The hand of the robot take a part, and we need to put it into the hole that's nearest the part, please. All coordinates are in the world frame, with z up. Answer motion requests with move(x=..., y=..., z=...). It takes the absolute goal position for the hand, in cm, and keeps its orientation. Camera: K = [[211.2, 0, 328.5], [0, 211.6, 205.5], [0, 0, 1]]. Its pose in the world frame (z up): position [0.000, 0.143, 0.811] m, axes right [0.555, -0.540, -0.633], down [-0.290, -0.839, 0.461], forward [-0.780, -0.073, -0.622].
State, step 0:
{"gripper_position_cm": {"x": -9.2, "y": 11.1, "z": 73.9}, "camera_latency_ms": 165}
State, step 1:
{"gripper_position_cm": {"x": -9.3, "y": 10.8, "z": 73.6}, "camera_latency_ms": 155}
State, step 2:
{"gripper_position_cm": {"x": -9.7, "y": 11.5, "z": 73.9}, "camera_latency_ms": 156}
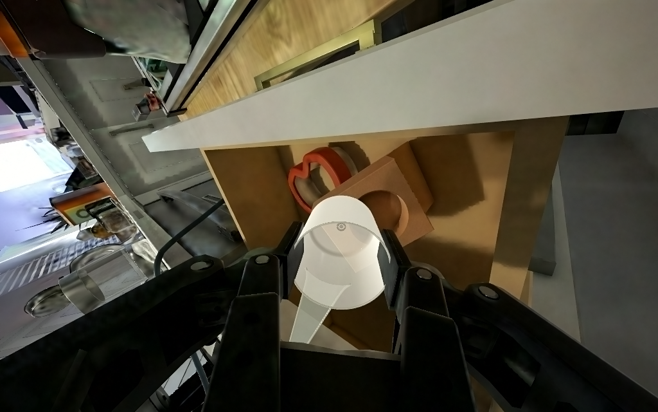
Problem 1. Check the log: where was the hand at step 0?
{"x": -9.2, "y": 11.1, "z": 73.9}

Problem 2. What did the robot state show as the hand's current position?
{"x": -9.7, "y": 11.5, "z": 73.9}

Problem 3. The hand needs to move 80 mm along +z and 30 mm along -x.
move(x=-12.7, y=11.5, z=81.9)

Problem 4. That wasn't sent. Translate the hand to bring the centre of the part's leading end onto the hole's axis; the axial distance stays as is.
move(x=-8.2, y=9.5, z=72.1)
